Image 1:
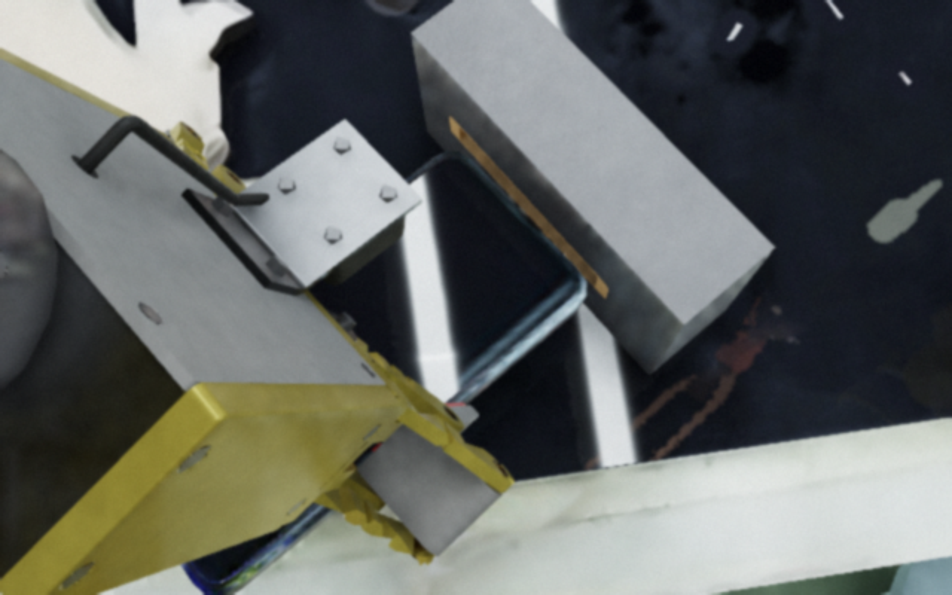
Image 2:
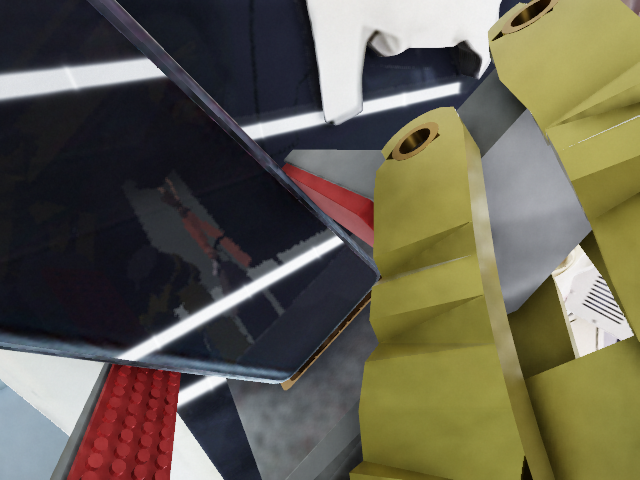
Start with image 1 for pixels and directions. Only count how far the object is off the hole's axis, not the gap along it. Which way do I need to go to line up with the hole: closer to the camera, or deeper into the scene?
Deeper into the scene.
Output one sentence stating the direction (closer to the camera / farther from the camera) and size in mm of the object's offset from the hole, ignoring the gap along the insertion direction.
The object is 2.0 mm closer to the camera.
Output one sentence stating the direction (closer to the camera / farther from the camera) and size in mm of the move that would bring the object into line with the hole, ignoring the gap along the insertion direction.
Move it 2.0 mm farther from the camera.
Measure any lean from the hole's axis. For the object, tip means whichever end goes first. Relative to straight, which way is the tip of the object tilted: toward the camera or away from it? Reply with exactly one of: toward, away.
away
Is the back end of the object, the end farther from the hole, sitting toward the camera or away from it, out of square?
Toward the camera
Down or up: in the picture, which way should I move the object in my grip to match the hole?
up
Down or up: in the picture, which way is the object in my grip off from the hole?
down
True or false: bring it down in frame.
False
